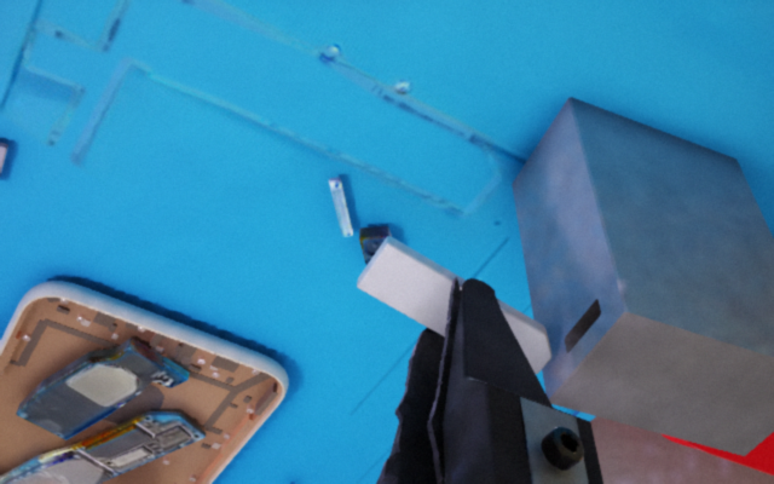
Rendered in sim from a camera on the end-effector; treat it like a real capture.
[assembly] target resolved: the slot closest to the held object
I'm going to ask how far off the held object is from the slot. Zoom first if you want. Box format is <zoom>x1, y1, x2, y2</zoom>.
<zoom>390, 154, 720, 484</zoom>
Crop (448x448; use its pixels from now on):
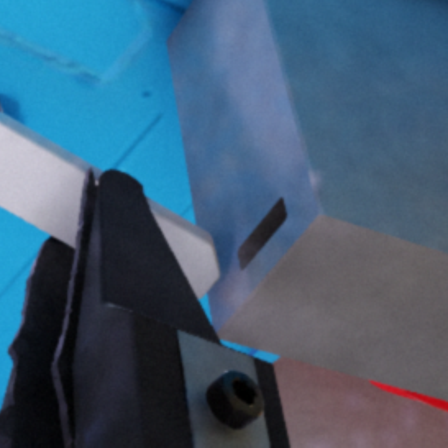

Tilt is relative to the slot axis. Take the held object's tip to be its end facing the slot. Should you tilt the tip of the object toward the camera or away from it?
away

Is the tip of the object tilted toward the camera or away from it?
toward

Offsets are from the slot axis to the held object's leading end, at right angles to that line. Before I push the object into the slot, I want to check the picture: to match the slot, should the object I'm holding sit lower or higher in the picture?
higher

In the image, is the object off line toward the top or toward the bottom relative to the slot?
Toward the bottom

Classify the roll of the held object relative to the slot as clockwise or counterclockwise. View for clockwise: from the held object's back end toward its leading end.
counterclockwise

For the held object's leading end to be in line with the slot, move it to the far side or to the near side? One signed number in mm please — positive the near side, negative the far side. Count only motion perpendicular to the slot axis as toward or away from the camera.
7.1

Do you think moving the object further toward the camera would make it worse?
No

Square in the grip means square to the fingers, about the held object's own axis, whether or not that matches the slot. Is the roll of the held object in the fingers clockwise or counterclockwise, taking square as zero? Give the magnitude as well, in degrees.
12 deg counterclockwise

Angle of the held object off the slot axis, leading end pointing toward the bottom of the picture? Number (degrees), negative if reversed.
13

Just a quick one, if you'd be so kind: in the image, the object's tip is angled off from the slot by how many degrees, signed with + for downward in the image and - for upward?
+13°

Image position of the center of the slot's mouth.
[261, 234]

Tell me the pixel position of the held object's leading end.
[212, 280]

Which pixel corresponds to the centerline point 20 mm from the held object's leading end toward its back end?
[90, 210]

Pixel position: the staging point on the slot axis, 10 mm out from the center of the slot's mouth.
[195, 214]

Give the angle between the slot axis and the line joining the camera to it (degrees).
62

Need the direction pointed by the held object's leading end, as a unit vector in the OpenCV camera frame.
[0.85, 0.49, 0.18]

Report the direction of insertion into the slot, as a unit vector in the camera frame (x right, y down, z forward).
[0.92, 0.28, 0.26]

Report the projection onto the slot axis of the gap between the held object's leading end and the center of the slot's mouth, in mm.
1.5

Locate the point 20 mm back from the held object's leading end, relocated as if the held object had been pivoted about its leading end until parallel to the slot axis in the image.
[80, 242]

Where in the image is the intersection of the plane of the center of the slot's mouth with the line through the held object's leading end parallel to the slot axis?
[222, 282]

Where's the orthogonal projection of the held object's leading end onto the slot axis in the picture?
[251, 231]
